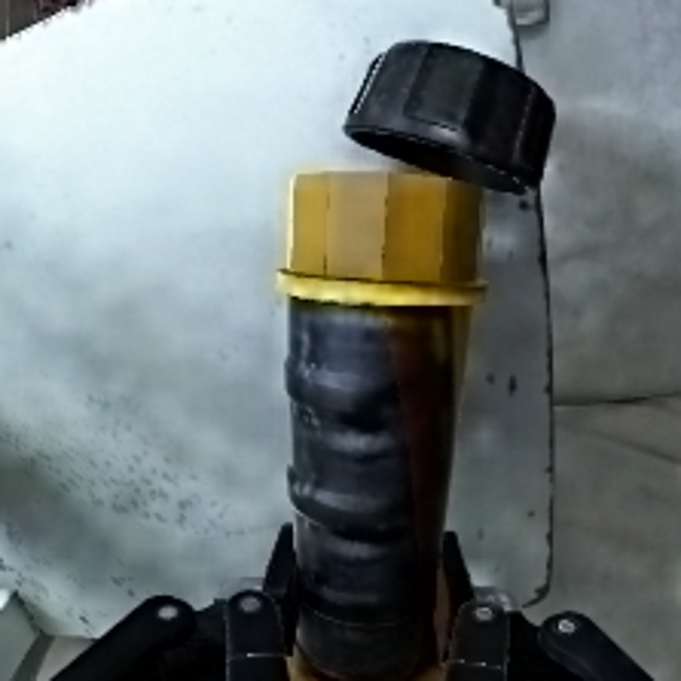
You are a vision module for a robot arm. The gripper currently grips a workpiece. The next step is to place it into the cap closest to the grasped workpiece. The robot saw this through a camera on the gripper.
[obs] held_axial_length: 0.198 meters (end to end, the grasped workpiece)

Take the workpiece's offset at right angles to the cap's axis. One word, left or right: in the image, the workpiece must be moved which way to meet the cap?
right
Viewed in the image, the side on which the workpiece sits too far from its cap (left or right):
Left
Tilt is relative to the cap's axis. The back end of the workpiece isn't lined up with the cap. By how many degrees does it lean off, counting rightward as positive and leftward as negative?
+15°
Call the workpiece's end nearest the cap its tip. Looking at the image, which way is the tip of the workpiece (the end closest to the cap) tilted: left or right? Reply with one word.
left
